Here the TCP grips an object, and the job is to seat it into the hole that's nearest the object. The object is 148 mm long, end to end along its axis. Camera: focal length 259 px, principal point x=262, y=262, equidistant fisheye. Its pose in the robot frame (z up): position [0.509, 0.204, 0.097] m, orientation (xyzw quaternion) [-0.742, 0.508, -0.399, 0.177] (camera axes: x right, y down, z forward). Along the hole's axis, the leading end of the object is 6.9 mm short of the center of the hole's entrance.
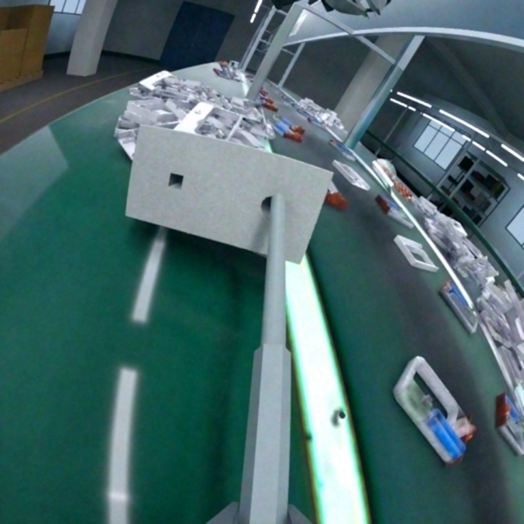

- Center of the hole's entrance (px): x=271, y=206
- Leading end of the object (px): x=278, y=199
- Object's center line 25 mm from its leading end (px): x=277, y=224
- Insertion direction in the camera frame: [0.04, -0.40, 0.91]
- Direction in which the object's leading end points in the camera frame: [0.06, -0.65, 0.75]
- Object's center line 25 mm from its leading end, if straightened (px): x=278, y=208
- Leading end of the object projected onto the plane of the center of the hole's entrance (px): x=277, y=196
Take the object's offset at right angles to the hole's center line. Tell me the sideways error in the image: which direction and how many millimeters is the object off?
Right, 3.4 mm
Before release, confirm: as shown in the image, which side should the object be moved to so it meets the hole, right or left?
Left
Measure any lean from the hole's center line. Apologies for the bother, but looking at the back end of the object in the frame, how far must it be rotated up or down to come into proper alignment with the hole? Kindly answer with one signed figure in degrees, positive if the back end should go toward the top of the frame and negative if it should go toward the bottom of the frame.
+17°
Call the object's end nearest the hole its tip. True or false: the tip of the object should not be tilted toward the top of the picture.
True
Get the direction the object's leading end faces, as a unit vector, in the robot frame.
[0.99, 0.11, 0.00]
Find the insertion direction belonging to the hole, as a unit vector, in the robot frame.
[0.96, 0.00, -0.28]
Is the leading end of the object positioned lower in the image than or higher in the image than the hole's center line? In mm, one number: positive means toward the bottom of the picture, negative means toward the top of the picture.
-5.6
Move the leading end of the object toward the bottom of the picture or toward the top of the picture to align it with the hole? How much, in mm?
5.6 mm down
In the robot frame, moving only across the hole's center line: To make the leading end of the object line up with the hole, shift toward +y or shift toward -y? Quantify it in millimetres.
0.6 mm +y
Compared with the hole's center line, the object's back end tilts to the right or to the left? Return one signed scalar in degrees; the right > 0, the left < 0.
-1
